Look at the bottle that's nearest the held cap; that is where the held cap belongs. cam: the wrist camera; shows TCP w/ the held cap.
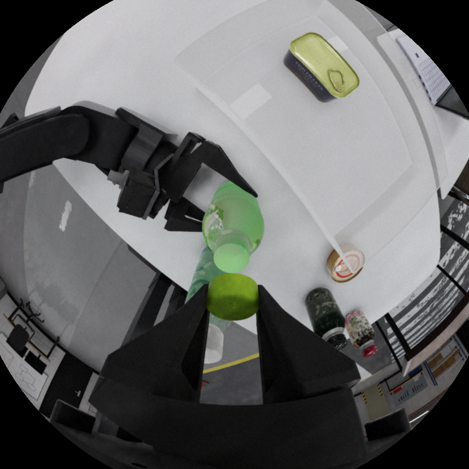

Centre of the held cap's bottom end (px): [233, 290]
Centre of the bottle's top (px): [231, 259]
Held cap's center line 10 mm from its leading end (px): [232, 303]
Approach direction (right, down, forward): [0.01, -0.45, 0.90]
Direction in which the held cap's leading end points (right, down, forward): [0.03, -0.56, 0.83]
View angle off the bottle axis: 34 degrees
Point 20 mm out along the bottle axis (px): [230, 277]
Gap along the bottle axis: 27 mm
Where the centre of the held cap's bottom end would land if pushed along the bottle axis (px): [233, 264]
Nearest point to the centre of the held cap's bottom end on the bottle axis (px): [230, 284]
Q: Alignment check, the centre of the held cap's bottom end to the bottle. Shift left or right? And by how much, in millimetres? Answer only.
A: 2 mm left
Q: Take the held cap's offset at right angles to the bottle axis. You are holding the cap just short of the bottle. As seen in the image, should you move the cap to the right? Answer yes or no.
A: No
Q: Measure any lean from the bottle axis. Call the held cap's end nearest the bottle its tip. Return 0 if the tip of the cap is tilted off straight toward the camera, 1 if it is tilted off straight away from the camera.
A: 0
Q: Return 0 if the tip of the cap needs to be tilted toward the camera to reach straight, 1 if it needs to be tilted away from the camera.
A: 1
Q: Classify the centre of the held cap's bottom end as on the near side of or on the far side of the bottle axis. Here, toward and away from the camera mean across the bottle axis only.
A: Far side
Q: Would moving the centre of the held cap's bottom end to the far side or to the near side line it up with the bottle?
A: Near side
